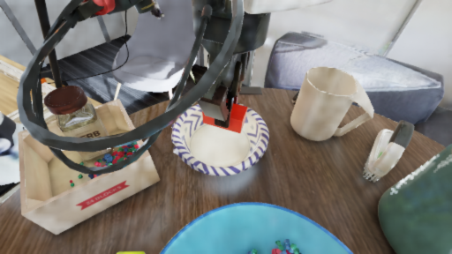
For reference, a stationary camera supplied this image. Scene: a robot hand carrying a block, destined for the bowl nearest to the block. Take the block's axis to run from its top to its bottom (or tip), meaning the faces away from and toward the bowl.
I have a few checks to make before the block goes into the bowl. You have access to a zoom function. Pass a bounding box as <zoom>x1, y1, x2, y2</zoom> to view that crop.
<zoom>130, 50, 310, 230</zoom>
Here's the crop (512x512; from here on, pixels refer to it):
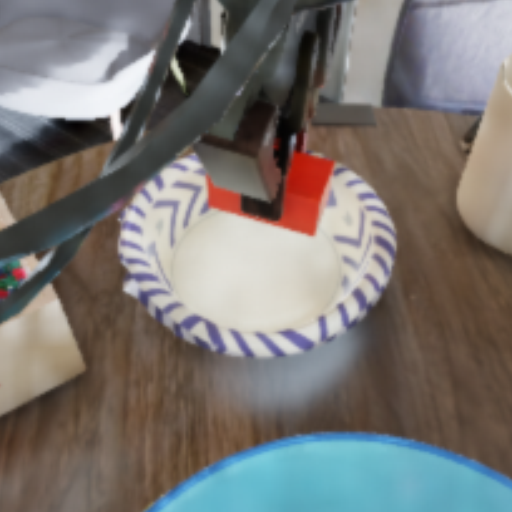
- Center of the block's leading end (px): (268,202)
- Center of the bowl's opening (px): (260,228)
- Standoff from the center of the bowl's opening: 10 mm
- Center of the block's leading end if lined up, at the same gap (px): (260,215)
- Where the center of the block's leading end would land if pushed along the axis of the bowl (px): (268,215)
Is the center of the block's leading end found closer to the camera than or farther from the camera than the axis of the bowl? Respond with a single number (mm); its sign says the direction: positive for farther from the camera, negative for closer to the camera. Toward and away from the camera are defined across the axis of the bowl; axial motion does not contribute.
10
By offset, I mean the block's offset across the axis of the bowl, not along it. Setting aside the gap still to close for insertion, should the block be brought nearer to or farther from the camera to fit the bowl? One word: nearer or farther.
nearer
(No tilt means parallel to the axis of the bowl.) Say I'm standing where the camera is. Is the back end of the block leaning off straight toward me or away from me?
Toward
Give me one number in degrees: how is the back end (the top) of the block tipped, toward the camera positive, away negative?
+4°
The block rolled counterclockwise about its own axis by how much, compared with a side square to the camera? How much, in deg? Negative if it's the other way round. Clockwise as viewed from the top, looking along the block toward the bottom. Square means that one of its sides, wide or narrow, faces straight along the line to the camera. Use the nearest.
-16
